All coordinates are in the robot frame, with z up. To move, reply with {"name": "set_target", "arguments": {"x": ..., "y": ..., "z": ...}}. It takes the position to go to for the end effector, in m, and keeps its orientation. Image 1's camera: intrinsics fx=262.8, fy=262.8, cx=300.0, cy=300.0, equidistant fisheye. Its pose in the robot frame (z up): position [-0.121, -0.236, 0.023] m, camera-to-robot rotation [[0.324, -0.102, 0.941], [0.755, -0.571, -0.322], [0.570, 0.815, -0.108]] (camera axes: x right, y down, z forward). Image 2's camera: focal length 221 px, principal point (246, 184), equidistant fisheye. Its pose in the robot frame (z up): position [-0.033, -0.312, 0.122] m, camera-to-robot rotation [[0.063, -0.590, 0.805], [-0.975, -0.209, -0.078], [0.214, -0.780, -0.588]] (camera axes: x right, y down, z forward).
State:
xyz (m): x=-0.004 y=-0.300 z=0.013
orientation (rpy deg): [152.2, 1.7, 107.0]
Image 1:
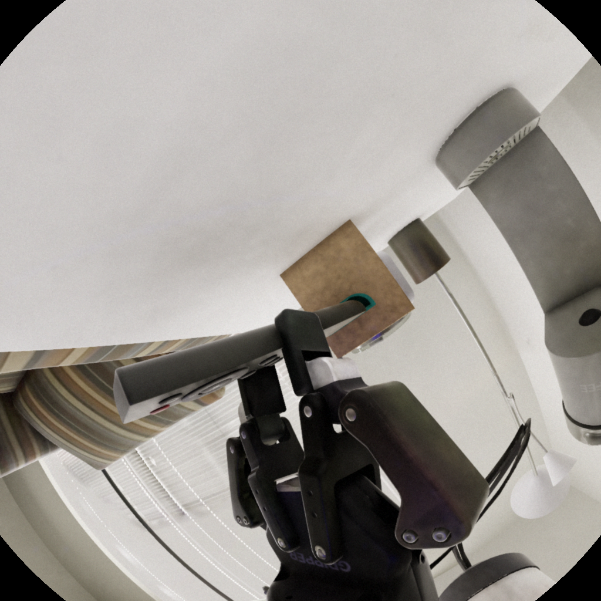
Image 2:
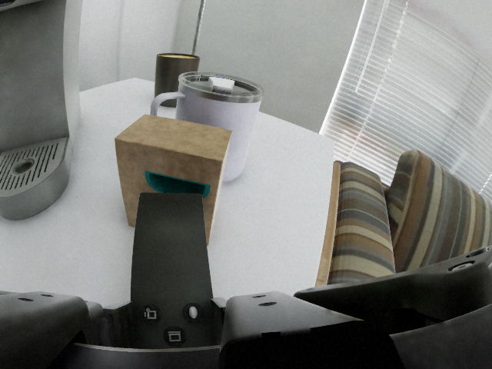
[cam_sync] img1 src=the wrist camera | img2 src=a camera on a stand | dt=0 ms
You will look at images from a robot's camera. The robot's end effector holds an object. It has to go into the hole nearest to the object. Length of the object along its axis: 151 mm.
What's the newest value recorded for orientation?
[152.2, 1.7, 107.0]
